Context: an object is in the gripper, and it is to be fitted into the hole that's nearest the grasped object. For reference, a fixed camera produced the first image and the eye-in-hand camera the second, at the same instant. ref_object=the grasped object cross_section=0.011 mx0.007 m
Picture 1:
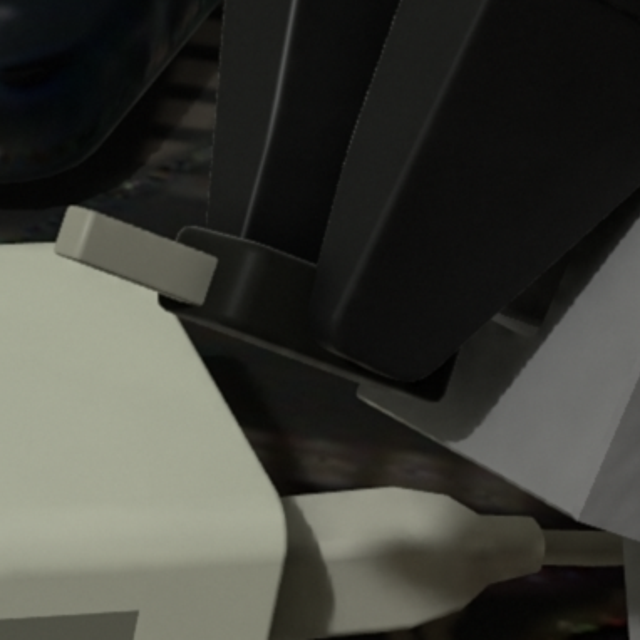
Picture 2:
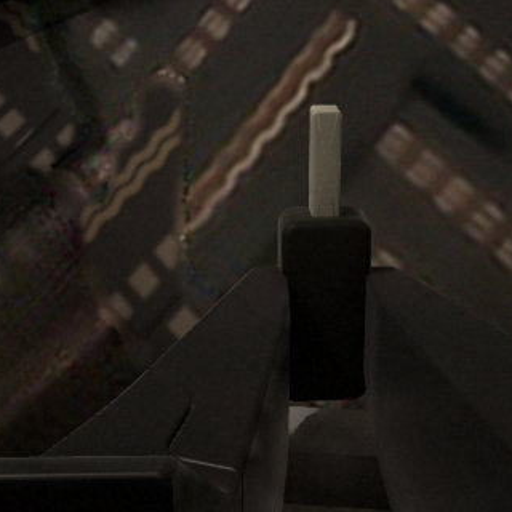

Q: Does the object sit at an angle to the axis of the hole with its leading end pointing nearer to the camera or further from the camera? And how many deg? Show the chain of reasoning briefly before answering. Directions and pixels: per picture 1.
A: If it were straight, the object would be seen about 51° from end-on
It's seen about 51° from end-on
Its tail end leans 51 - 51 = 0°
=> 0 degrees
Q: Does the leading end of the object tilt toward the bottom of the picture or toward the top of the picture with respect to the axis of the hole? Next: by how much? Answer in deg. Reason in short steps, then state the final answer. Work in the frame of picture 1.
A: Leading end at [423, 357]
30 mm back along its center line: [141, 250]
If it were straight, that would be at [137, 256]
The difference has a component of 7.0 px toward the top of the picture
At about 12.99 px/mm, that's 7.0 / 12.99 = 0.5 mm
Its tail end leans asin(0.5 / 30) = 1° that way, so its leading end points toward the bottom of the picture
=> down, 1 degree
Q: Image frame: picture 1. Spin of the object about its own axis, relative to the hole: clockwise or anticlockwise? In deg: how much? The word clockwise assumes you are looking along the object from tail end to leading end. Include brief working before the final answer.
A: Across its leading end, its midline runs from [409, 398] to [437, 315]
Matched to the hole, that would run from [405, 397] to [441, 316]
So it's rolled about 8° anticlockwise
=> anticlockwise, 8 degrees
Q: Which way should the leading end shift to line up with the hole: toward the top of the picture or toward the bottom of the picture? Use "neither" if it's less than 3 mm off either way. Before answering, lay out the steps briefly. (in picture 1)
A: Leading end at [423, 357], hole at [509, 256]
Gap along the axis ≈ 6.2 mm
Pushed straight in, it lands at [479, 376]
Its miss has a component of 123.2 px toward the bottom of the picture
Scale that way ≈ 12.45 px/mm
Offset = 123.2 / 12.45 = 9.9 mm
=> up
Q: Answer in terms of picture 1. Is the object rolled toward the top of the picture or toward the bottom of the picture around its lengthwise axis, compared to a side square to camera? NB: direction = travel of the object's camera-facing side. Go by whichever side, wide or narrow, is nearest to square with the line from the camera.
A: up
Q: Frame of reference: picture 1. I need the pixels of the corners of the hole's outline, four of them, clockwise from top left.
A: [484, 172], [585, 223], [534, 342], [434, 289]
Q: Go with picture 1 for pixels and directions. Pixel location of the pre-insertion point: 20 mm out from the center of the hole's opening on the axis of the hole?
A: [324, 189]
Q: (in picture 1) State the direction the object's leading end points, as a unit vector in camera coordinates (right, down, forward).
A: [0.69, 0.30, 0.66]
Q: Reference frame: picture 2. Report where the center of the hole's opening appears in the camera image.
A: [339, 479]
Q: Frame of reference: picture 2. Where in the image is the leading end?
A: [321, 389]
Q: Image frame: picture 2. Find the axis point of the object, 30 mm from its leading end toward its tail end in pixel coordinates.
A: [325, 165]
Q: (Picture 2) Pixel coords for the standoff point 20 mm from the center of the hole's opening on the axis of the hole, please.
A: [343, 323]
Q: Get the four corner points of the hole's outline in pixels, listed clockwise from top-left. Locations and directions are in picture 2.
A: [282, 450], [397, 457], [402, 511], [275, 503]
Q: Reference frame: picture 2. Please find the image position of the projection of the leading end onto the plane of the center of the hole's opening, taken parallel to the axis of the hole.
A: [320, 432]
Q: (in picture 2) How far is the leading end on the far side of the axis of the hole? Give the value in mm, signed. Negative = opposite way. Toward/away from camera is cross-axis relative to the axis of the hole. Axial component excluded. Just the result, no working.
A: 9.7
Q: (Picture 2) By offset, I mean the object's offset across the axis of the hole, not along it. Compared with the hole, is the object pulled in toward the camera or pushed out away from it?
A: Pushed out
